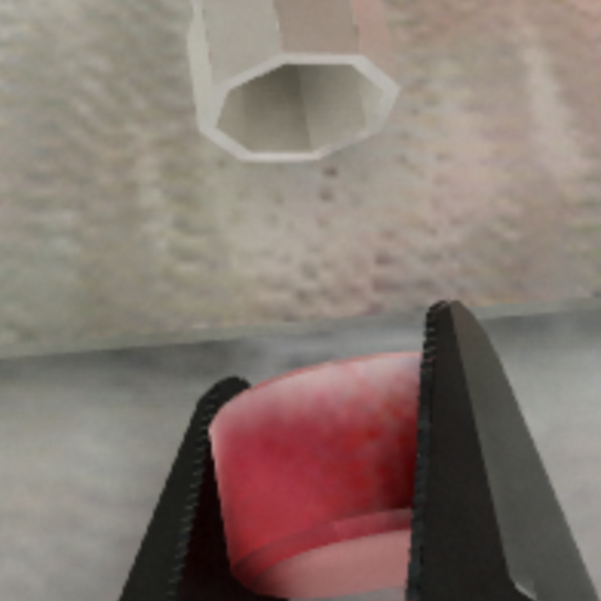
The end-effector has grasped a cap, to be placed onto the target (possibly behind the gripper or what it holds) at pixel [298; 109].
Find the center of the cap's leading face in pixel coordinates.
(347, 400)
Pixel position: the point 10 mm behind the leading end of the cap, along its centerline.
(371, 524)
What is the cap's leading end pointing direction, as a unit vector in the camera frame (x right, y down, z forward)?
[-0.16, -0.85, 0.51]
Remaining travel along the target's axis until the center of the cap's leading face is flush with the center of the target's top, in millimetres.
24.2 mm
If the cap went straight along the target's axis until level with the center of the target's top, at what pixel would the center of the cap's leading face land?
(303, 149)
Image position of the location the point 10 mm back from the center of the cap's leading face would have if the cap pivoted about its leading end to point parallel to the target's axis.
(368, 521)
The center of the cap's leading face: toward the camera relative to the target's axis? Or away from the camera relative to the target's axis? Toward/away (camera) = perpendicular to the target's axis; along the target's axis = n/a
Away
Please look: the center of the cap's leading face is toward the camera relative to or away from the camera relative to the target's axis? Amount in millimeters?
6.6 mm away
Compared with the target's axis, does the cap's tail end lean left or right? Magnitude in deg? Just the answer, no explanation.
1 degree right
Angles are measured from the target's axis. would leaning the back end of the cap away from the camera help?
no
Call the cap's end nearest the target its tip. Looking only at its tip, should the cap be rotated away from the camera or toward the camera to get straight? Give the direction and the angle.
Away from the camera, 6°
